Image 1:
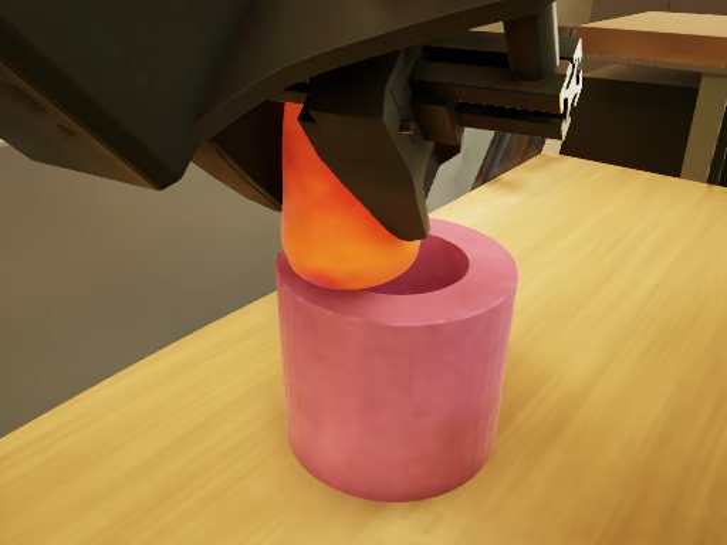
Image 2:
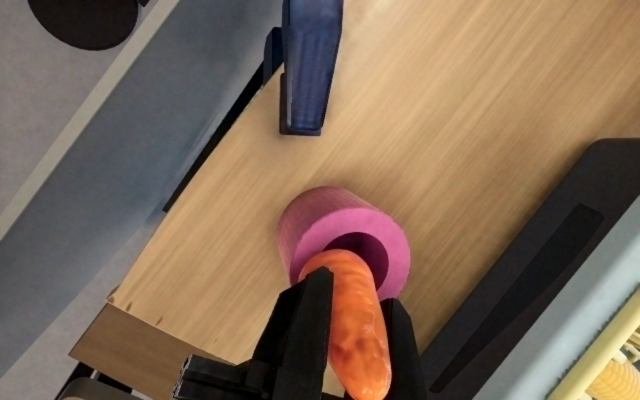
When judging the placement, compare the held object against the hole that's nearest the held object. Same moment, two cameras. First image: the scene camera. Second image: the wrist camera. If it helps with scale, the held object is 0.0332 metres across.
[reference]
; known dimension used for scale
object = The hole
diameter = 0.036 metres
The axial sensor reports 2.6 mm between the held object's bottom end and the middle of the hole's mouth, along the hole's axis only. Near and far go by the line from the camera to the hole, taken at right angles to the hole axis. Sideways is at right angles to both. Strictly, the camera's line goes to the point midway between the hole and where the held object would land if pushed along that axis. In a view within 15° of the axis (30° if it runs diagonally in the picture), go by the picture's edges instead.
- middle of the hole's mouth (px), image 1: [396, 258]
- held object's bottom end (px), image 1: [353, 252]
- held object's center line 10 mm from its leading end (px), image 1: [350, 217]
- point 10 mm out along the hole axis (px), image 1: [397, 221]
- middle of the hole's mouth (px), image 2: [352, 268]
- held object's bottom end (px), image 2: [332, 277]
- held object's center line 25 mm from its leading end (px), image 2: [346, 316]
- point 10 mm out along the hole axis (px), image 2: [360, 278]
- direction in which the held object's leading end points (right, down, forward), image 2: [-0.17, -0.38, 0.91]
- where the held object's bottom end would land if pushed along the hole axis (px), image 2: [331, 275]
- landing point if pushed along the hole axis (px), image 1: [353, 262]
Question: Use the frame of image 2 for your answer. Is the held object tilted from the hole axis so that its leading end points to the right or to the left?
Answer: right
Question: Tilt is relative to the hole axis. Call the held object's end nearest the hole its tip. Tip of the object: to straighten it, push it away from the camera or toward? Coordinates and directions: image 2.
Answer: Away
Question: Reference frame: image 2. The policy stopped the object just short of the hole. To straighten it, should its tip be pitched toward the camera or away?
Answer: Its tip should be pitched away from the camera.
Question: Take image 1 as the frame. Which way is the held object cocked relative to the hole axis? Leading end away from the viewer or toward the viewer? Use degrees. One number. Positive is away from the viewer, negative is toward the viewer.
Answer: +9.6
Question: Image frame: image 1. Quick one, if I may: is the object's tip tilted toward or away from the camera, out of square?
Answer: Away
